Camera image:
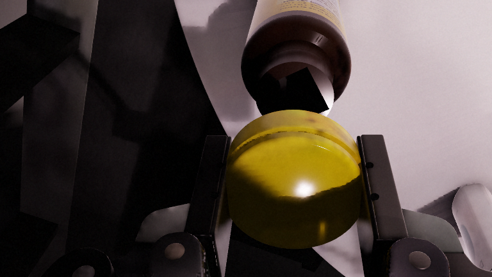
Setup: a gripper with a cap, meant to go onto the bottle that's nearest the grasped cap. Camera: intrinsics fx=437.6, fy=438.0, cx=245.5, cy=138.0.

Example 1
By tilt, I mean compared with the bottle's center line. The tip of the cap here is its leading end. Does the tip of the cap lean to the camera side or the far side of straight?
It leans to the far side, by 2°.

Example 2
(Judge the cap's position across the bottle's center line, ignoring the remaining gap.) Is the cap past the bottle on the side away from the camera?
No

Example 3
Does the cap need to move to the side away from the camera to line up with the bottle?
Yes

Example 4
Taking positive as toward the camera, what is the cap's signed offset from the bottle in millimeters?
+5 mm
